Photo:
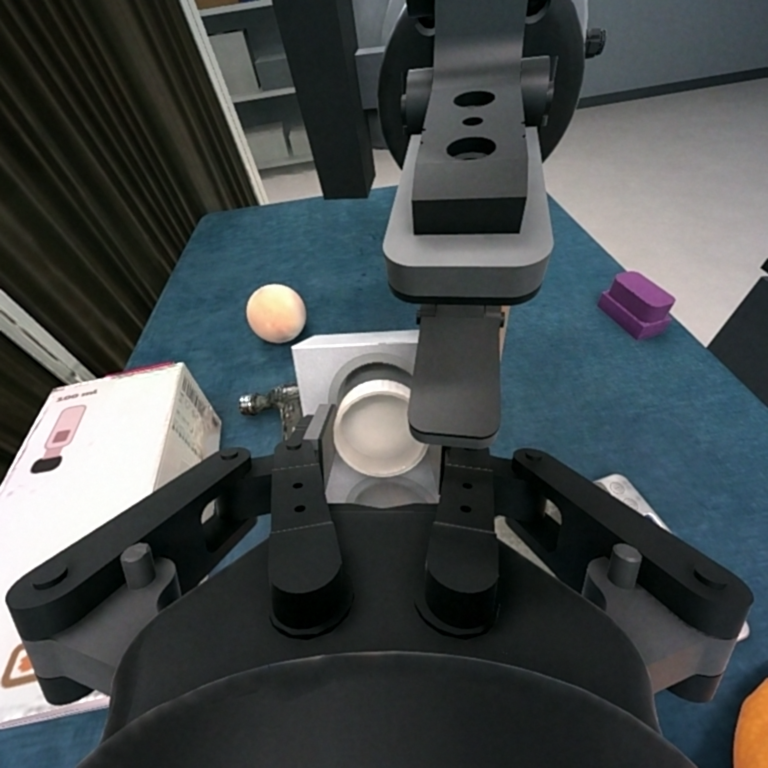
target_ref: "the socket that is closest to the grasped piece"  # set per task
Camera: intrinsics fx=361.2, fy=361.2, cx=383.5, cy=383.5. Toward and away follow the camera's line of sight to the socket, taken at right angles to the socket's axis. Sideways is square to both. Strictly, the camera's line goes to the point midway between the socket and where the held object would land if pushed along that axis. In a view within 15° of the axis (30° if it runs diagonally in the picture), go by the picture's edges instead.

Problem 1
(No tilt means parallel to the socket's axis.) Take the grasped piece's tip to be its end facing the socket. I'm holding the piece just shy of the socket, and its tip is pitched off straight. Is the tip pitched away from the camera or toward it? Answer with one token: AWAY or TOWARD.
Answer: AWAY
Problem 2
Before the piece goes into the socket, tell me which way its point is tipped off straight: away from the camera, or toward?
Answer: Away
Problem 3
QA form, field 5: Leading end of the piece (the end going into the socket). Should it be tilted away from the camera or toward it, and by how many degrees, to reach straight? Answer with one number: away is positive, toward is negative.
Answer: -6°
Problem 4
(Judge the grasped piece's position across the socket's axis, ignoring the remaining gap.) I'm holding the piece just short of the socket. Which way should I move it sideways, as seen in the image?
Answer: Left.
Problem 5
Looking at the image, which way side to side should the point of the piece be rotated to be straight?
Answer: Right
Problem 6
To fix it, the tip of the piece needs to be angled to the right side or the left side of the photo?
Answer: It needs to be angled to the right side.
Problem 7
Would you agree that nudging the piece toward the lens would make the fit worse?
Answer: No
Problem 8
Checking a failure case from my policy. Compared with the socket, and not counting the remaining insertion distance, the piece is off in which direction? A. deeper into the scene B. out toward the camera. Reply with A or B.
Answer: A
